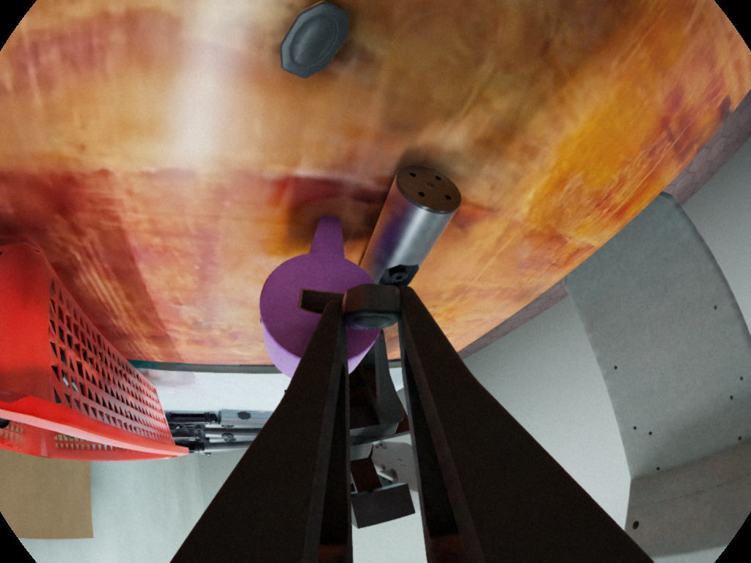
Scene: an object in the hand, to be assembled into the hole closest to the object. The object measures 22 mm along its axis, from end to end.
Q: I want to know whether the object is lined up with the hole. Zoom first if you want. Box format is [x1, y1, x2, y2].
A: [240, 250, 430, 440]
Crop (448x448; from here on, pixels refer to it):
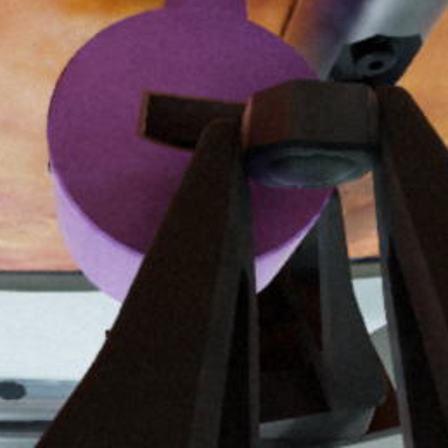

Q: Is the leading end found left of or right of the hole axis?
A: Right

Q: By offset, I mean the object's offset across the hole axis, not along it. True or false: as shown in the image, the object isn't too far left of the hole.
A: True

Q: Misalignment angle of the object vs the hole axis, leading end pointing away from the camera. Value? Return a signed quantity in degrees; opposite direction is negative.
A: +15

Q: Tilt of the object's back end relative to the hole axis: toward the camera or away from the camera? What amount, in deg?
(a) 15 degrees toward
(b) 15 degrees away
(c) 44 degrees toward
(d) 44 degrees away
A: a

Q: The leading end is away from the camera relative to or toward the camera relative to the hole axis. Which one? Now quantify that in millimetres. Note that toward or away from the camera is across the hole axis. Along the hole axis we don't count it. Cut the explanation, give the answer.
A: Toward, 8.2 mm
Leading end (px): x=293, y=163
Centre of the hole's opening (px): x=197, y=124
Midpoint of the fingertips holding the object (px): x=307, y=137
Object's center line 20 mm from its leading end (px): x=326, y=119
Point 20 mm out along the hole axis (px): x=218, y=45
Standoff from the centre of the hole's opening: 14.1 mm
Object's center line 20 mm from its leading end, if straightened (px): x=340, y=75
